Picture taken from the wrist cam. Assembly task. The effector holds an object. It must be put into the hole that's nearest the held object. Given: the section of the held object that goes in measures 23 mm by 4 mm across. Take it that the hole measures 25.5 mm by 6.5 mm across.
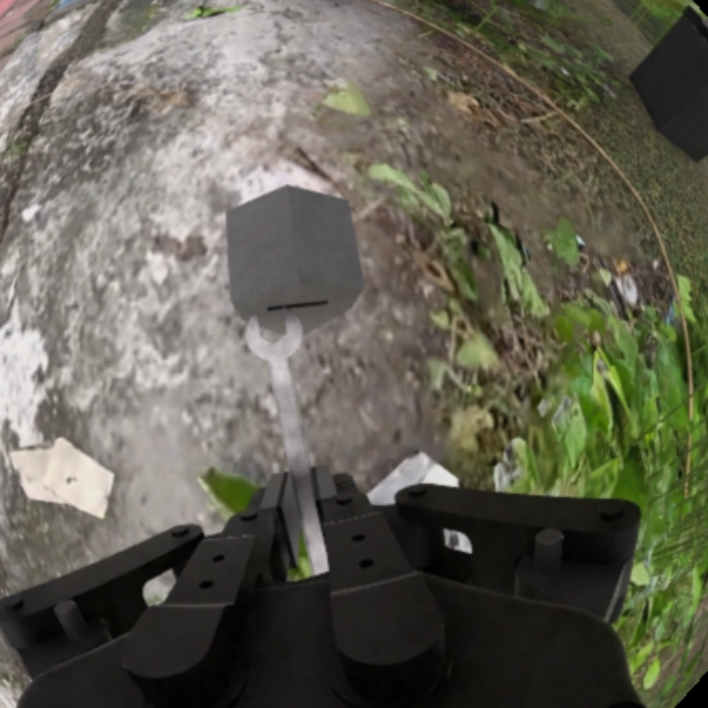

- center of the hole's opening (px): [297, 305]
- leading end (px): [269, 310]
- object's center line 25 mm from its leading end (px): [281, 370]
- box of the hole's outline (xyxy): [266, 300, 329, 311]
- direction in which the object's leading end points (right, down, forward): [-0.20, -0.96, 0.20]
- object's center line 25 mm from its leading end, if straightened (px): [276, 371]
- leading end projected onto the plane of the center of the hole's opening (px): [269, 307]

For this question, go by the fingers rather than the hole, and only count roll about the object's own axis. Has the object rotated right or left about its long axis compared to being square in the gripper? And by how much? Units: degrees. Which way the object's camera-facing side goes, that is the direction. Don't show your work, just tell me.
0°

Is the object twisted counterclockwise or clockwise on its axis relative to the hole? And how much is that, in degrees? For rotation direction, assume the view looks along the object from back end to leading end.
3° counterclockwise

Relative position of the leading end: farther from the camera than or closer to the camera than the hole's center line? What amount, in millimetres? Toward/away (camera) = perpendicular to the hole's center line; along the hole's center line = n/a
Hard to tell from this view: somewhere between 6.0 mm closer and 6.0 mm farther. I'd look again from closer, or from another side.

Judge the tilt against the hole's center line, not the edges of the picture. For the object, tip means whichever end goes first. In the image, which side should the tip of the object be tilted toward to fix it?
Right

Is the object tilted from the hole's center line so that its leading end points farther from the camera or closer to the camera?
farther

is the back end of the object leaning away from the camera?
no
